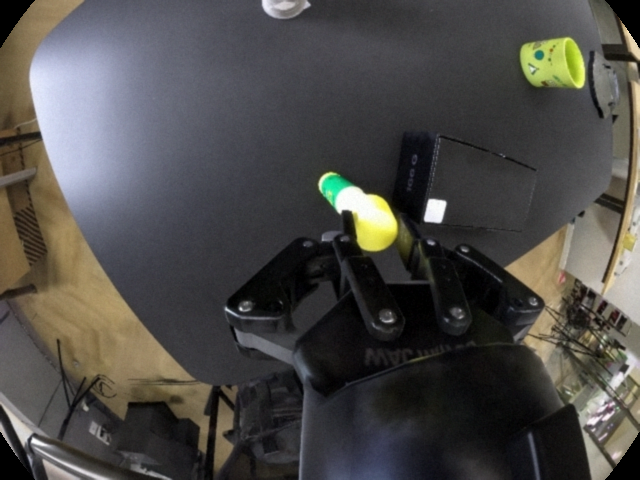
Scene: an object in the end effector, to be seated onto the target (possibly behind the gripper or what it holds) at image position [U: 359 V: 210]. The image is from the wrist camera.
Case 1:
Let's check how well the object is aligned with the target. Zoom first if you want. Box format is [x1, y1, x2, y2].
[330, 160, 430, 260]
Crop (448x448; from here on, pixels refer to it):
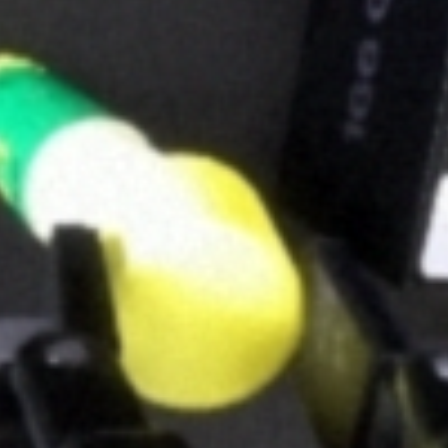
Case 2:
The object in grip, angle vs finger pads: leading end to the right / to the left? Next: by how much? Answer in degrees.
0 deg
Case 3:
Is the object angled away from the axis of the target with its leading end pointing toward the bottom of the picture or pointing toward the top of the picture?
Up
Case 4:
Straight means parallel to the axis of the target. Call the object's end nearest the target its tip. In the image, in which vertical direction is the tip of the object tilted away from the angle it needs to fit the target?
Up
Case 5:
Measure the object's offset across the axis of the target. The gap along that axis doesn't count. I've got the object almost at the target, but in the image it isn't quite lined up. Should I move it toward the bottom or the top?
bottom
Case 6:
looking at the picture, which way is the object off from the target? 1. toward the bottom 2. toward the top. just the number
2
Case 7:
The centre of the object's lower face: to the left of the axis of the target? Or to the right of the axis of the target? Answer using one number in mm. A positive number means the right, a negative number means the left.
0.9
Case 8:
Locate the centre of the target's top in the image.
[134, 225]
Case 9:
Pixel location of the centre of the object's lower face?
[177, 242]
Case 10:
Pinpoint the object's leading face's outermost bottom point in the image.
[169, 324]
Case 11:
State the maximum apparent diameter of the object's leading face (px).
184
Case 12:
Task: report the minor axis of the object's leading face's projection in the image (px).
167
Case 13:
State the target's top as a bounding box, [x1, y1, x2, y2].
[67, 159, 198, 290]
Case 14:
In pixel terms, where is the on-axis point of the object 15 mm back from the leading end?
[190, 281]
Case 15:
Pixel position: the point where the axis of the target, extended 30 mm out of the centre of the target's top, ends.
[194, 280]
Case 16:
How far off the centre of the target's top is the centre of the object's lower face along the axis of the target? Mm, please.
19.3 mm
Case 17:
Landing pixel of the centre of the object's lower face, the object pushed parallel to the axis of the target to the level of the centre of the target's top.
[139, 210]
